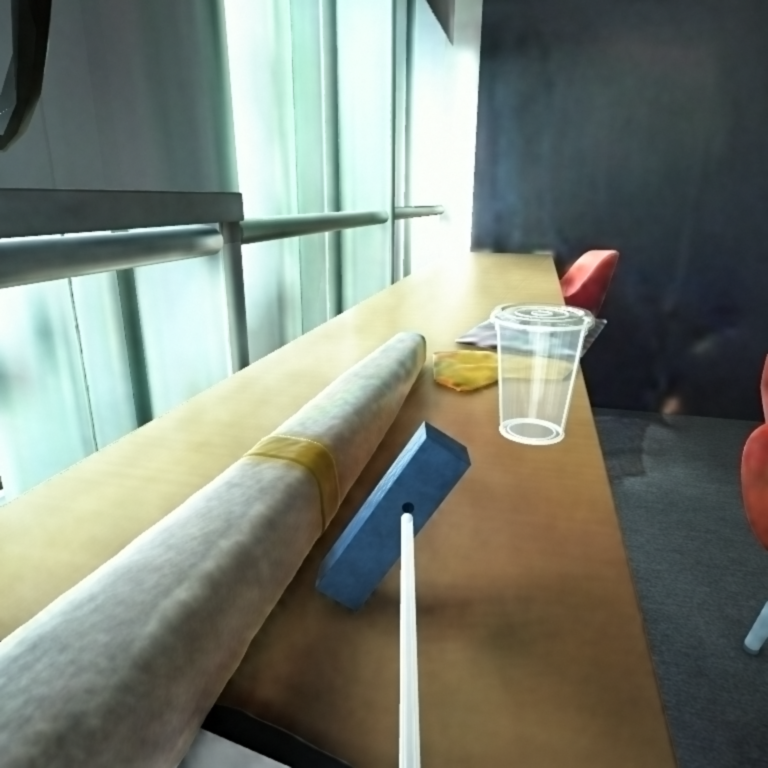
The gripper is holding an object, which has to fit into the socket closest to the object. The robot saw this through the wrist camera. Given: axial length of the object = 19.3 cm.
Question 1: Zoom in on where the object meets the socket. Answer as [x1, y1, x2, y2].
[360, 460, 460, 560]
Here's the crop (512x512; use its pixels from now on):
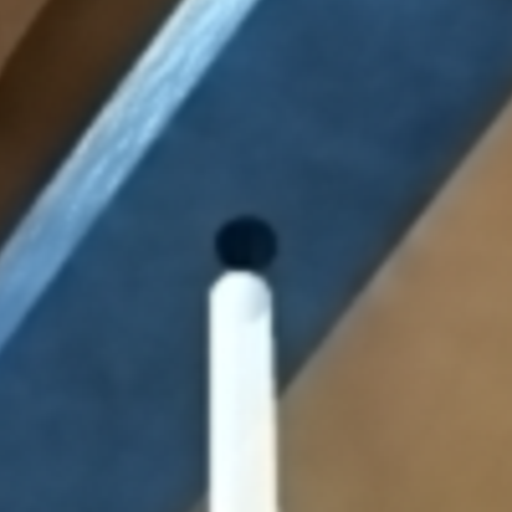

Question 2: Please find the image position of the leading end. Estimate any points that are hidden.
(240, 298)

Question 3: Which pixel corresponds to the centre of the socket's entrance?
(246, 244)

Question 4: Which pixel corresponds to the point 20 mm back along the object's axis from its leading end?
(242, 408)

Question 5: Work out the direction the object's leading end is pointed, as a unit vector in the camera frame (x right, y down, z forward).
[0.03, -0.29, 0.96]

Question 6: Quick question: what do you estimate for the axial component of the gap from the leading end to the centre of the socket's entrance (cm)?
1.46

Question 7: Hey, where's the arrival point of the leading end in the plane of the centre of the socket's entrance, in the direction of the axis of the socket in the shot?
(239, 224)

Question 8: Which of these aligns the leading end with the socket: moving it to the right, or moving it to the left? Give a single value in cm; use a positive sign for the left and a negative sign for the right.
-0.07

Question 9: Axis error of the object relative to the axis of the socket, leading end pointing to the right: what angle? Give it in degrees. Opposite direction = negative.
0

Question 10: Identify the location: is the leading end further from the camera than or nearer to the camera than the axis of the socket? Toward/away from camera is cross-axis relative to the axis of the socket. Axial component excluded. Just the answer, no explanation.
Nearer

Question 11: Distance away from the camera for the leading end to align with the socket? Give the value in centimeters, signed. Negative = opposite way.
0.23

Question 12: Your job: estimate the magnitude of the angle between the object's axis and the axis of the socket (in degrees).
1
